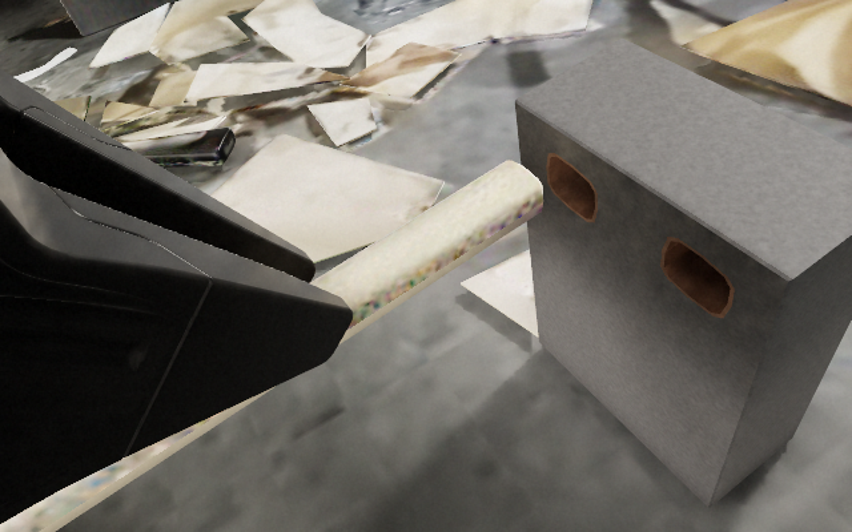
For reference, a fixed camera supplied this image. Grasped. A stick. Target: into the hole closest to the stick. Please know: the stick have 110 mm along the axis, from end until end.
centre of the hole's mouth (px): x=571, y=188
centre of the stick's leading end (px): x=529, y=182
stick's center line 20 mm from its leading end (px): x=447, y=235
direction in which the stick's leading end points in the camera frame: [0.81, -0.53, 0.25]
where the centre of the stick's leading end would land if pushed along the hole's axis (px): x=565, y=159
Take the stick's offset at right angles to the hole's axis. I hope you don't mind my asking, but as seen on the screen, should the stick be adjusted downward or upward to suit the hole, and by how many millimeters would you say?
Downward, 5.4 mm
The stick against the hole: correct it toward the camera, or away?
away
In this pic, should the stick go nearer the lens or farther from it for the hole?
Farther
